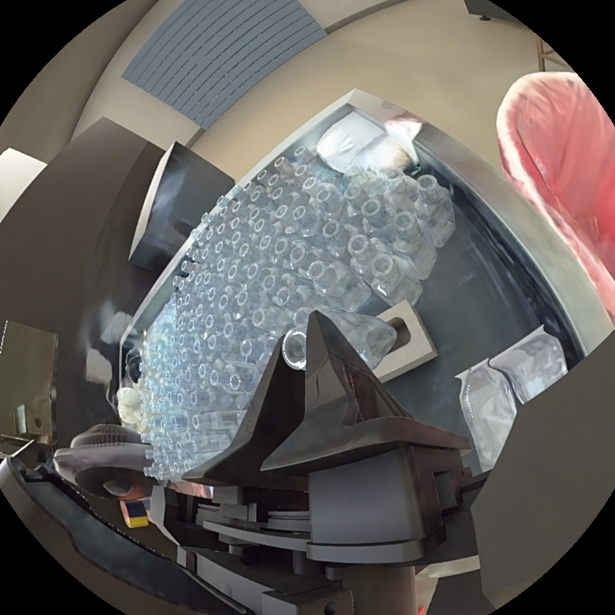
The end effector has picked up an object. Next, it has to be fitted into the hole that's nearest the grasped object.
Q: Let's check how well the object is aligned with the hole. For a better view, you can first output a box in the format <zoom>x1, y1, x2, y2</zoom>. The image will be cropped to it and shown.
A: <zoom>240, 260, 440, 460</zoom>
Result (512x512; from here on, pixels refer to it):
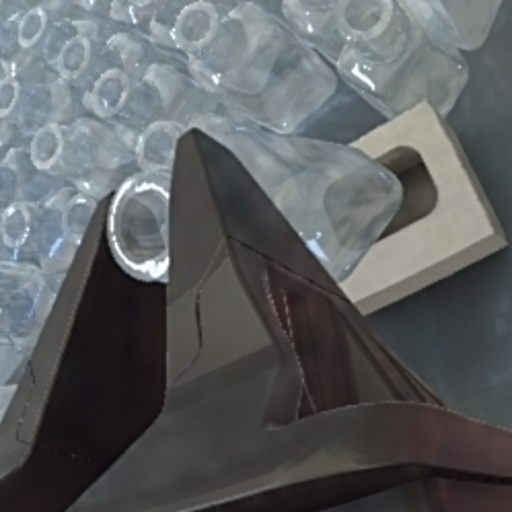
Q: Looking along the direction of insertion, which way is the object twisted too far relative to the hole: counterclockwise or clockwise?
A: counterclockwise
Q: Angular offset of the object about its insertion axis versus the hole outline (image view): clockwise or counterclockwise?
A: counterclockwise
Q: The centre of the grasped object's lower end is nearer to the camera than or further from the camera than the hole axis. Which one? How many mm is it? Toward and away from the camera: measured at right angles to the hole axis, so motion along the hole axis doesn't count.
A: Nearer, 3 mm
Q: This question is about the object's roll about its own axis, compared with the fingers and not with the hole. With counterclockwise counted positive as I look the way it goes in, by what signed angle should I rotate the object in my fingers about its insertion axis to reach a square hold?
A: -22.8°
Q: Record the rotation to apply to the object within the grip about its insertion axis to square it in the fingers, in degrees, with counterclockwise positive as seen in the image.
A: -22.8°
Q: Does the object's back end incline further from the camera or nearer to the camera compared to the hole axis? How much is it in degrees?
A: Further, 0.1°
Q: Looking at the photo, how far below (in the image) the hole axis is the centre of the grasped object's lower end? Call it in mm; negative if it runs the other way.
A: 8
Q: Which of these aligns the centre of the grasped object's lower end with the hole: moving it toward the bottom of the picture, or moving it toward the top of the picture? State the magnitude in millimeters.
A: Up, 8 mm
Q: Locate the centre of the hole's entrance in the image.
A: [379, 198]
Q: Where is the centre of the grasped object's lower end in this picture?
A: [346, 215]
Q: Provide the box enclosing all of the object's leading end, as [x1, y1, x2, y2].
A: [291, 149, 404, 281]
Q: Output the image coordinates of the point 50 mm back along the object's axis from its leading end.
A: [247, 221]
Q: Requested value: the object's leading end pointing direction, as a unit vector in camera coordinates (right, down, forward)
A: [0.63, 0.10, 0.77]
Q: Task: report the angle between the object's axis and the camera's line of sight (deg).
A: 23.2°
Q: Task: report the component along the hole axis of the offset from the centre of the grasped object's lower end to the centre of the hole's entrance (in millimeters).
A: 30 mm
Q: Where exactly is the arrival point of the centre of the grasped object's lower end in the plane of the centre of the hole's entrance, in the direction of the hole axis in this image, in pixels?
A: [378, 226]
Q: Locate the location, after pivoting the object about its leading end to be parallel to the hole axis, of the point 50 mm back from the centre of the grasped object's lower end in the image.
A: [260, 187]
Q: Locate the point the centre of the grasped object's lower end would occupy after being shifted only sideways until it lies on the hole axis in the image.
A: [347, 183]
